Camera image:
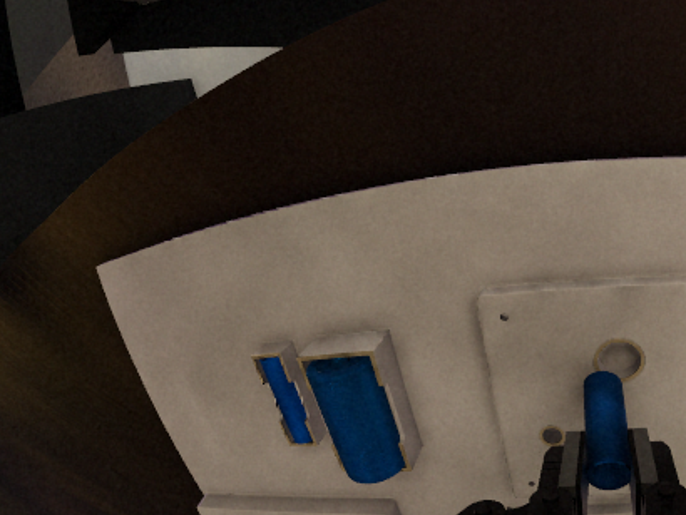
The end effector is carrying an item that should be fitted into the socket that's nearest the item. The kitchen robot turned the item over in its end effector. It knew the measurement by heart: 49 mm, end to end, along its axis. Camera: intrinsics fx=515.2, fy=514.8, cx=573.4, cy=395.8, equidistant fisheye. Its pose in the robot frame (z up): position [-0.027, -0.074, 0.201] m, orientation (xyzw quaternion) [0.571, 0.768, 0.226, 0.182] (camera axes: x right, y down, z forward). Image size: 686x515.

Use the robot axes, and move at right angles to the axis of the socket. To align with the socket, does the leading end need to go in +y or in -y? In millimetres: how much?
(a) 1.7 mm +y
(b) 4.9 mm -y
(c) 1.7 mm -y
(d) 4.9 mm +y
d

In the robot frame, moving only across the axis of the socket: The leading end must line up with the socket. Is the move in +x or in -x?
-x

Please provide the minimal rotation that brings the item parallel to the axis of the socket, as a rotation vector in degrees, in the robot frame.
[3, -7, 0]

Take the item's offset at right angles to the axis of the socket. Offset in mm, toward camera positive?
-5.2 mm

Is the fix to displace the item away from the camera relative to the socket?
No

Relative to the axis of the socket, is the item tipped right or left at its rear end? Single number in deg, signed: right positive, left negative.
+1

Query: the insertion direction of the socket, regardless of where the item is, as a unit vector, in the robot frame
[0.00, 0.00, -1.00]

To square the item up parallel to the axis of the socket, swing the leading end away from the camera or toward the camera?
away

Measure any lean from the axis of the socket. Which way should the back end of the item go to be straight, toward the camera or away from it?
Toward the camera, by 7°.

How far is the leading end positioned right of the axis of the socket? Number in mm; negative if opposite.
-7.5

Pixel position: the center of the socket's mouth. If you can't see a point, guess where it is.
(619, 361)

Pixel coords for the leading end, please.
(602, 384)

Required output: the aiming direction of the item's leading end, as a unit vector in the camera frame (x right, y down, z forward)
[-0.01, -0.66, 0.76]

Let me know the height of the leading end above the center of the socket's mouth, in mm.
8.8

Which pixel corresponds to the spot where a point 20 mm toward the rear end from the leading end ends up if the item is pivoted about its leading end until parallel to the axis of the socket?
(604, 413)

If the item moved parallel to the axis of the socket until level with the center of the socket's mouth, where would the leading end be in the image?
(602, 373)

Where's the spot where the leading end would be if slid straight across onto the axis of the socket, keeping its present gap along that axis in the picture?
(620, 372)
